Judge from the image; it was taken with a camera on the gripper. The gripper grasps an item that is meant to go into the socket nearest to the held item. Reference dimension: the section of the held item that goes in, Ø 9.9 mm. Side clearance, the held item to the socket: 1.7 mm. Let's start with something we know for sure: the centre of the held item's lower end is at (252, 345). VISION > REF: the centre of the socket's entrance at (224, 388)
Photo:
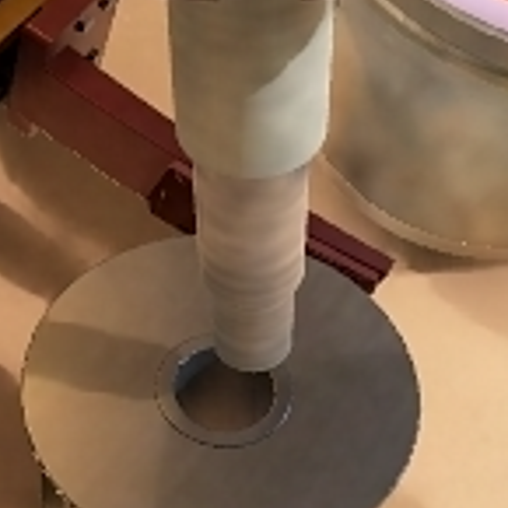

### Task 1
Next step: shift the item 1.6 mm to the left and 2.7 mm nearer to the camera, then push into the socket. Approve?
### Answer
Not yet. Swing the item's tail end 9° to the right and 5° nearer to the camera, pivoting on its lower end. Then make that move, and push it straight in.
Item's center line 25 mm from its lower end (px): (251, 239)
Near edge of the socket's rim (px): (210, 428)
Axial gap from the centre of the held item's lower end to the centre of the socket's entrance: 12.7 mm
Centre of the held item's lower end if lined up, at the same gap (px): (234, 357)
